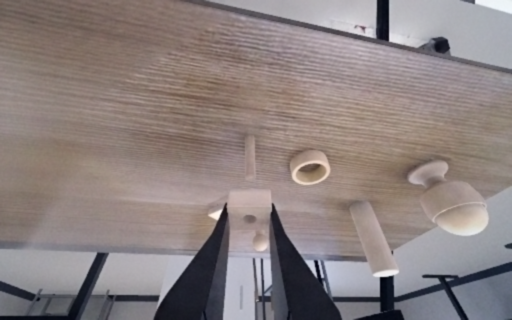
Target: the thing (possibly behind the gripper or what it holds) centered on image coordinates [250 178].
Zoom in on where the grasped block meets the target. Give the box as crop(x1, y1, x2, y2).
crop(210, 150, 310, 250)
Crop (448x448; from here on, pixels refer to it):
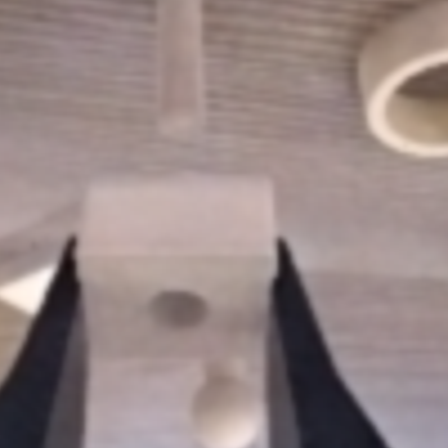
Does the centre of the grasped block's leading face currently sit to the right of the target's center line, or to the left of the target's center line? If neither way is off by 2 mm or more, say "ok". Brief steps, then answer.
Leading end at (177, 230), target at (180, 125)
Gap along the axis ≈ 20.5 mm
Pushed straight on, it lands at (176, 133)
Its miss has a component of 4.0 px left
Scale that way ≈ 5.49 px/mm
Offset = 4.0 / 5.49 = 0.7 mm
So: ok
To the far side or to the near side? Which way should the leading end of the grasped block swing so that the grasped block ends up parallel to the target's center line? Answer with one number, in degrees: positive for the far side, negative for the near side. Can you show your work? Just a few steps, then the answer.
If it were straight, the grasped block would be seen about 58° from end-on
It's seen about 51° from end-on
Its tail end leans 58 - 51 = 7° to the near side, so its leading end points to the far side
So: -7
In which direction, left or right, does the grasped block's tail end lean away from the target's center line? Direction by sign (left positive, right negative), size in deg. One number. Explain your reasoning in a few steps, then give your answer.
Leading end at (177, 230)
10 mm back along its center line: (177, 280)
If it were straight, that would be at (178, 284)
The difference has a component of 0.8 px left
At about 6.24 px/mm, that's 0.8 / 6.24 = 0.1 mm
Its tail end leans asin(0.1 / 10) = 1° that way, so its leading end points right
So: 1
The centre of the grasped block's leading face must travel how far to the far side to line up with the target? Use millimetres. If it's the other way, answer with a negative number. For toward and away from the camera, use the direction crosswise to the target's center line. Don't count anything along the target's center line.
-2.4
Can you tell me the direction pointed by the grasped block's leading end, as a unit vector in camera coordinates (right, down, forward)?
[-0.02, -0.64, 0.77]
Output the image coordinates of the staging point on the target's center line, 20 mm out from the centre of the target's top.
(181, 220)
